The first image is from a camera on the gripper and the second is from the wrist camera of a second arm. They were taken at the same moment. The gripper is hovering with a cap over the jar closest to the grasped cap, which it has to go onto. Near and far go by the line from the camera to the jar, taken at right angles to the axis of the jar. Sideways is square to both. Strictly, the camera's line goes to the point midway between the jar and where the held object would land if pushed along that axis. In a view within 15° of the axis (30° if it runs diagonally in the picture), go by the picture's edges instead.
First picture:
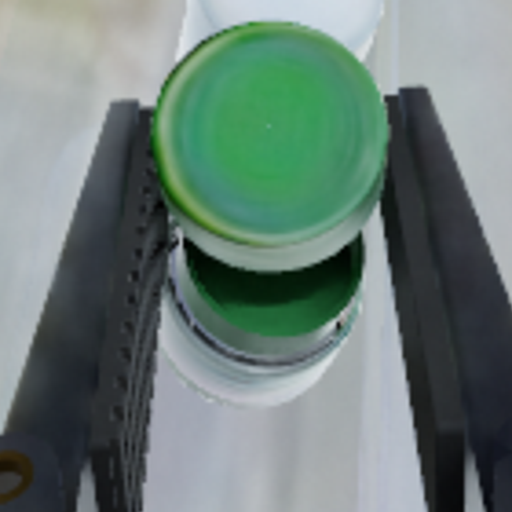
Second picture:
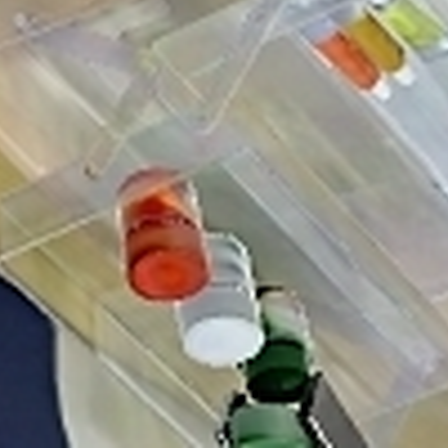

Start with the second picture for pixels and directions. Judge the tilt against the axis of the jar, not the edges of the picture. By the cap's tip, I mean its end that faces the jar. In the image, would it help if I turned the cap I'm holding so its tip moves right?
No

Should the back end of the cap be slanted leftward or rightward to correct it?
It should be slanted rightward.

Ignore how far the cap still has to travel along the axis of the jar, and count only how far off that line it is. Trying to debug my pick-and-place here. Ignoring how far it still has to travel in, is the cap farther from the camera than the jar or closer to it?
Closer

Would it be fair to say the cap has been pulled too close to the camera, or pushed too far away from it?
pulled

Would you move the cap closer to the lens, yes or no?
No

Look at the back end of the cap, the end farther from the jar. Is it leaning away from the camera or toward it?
Away

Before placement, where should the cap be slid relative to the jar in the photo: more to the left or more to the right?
It should be slid more to the right.

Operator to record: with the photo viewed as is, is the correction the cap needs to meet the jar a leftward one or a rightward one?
Rightward

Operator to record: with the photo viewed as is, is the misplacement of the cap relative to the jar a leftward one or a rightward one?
Leftward
